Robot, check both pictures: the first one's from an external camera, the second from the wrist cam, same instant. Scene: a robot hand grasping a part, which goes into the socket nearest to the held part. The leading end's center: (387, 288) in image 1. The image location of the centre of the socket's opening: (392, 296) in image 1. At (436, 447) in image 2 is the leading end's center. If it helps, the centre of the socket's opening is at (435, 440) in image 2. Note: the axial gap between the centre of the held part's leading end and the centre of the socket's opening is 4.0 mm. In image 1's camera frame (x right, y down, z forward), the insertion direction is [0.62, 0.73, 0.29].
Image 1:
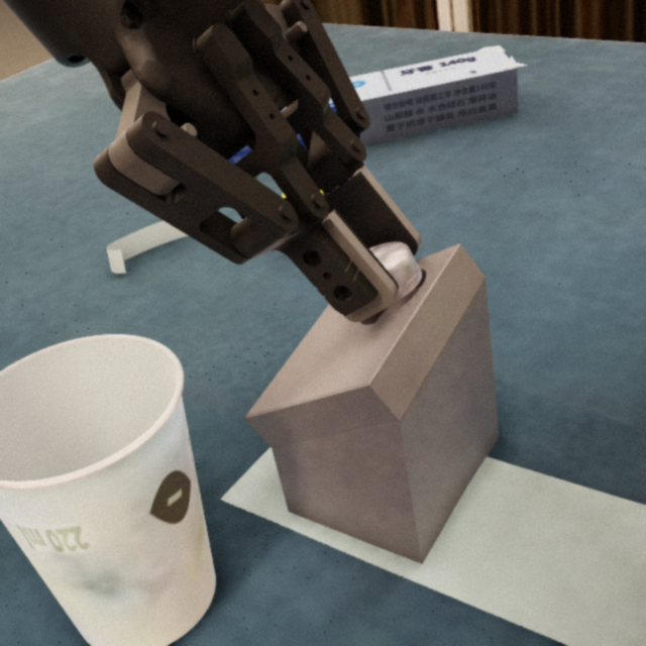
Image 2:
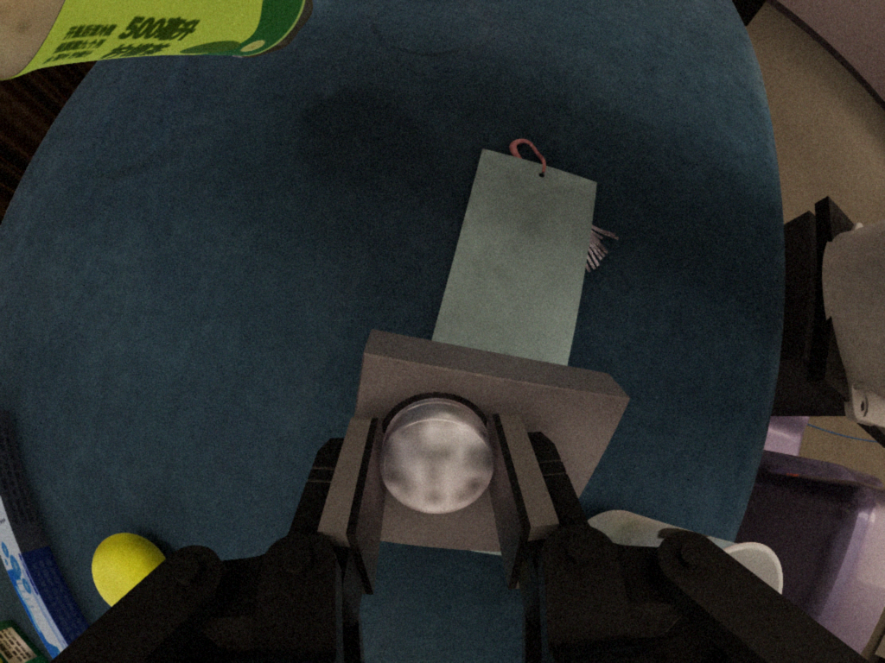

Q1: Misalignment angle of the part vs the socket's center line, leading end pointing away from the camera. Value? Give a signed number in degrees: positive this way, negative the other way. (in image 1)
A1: 7.0
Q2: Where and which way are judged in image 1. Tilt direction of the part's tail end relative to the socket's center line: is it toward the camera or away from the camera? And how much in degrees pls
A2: toward, 7.0°
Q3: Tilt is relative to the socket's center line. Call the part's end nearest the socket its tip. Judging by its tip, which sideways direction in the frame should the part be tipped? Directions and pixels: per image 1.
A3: Right
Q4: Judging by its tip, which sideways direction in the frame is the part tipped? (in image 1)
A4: Left
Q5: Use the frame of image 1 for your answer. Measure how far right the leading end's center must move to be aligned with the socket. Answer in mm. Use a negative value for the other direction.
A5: 0
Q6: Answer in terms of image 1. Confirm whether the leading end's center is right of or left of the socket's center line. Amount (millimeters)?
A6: 0 mm
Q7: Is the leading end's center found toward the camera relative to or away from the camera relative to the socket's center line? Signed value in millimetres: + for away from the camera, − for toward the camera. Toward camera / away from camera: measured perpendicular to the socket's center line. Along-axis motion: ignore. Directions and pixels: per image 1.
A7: 0
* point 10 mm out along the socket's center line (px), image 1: (376, 276)
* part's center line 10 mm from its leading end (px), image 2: (436, 465)
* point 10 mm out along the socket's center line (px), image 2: (436, 464)
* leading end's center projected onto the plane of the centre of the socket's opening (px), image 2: (436, 438)
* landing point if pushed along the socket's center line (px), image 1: (393, 296)
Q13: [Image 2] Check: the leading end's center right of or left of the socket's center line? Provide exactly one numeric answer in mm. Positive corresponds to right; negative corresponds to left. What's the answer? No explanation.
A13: 0
